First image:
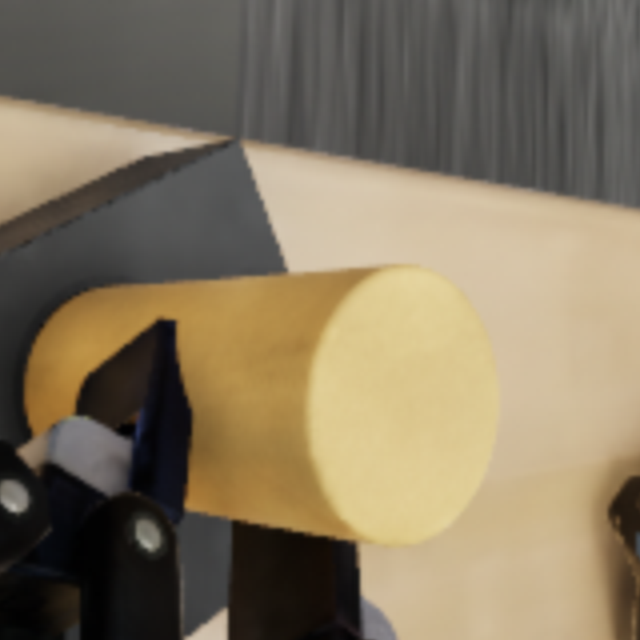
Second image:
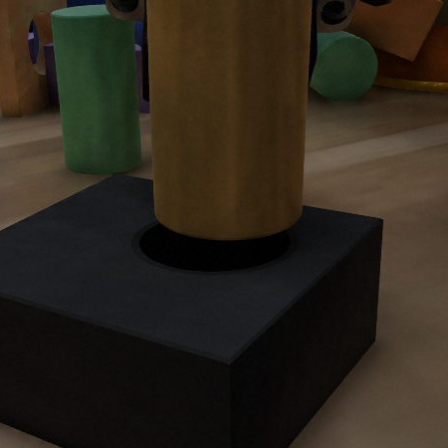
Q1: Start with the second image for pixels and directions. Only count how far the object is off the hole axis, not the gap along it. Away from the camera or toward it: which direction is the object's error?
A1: Away from the camera.

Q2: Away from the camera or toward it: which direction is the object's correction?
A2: Toward the camera.

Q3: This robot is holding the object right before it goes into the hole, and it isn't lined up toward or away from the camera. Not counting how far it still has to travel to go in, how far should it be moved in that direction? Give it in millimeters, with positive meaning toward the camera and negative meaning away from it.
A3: +2 mm

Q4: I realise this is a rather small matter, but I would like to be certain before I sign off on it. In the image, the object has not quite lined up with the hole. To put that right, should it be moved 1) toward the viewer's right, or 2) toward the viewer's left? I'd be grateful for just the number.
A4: 2

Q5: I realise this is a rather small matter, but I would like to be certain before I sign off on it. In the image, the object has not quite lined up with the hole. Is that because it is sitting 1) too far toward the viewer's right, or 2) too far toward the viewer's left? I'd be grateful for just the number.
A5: 1

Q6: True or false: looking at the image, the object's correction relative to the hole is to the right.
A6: False
